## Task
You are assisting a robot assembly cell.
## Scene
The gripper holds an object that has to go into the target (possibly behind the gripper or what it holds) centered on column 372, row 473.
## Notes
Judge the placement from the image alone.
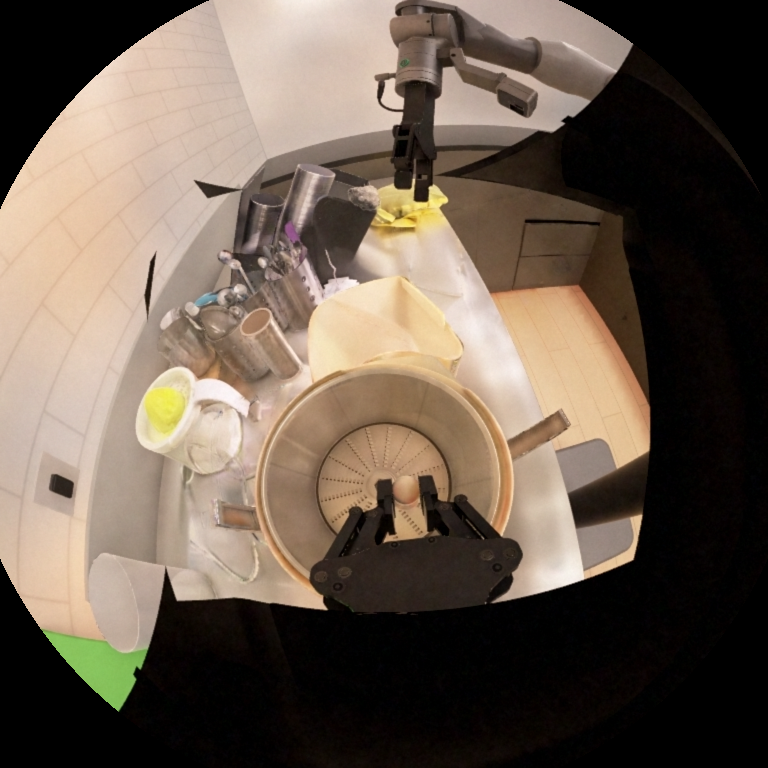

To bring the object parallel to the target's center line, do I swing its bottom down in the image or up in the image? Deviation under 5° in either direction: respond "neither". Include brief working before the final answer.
Bottom at (404, 494)
20 mm back along its center line: (405, 491)
If it were straight, that would be at (402, 490)
The difference has a component of 1.2 px down in the image
At about 1.57 px/mm, that's 1.2 / 1.57 = 0.8 mm
Its top leans asin(0.8 / 20) = 2° that way, so its bottom points up in the image
Final answer: neither
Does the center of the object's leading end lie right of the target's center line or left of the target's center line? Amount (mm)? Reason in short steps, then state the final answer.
Bottom at (404, 494), target at (372, 473)
Gap along the axis ≈ 1.9 mm
Pushed straight in, it lands at (404, 495)
Its miss has a component of 32.4 px right
Scale that way ≈ 1.42 px/mm
Offset = 32.4 / 1.42 = 22.8 mm
Final answer: Right, 22.8 mm
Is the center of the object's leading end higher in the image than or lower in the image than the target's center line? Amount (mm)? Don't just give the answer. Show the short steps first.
Bottom at (404, 494), target at (372, 473)
Gap along the axis ≈ 1.9 mm
Pushed straight in, it lands at (404, 495)
Its miss has a component of 22.4 px down in the image
Scale that way ≈ 1.38 px/mm
Offset = 22.4 / 1.38 = 16.2 mm
Final answer: Lower, 16.2 mm
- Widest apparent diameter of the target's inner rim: 236 px
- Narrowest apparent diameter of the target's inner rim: 224 px
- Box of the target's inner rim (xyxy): [262, 369, 497, 597]
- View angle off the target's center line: 17°
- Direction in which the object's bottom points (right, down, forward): [0.03, 0.48, 0.88]
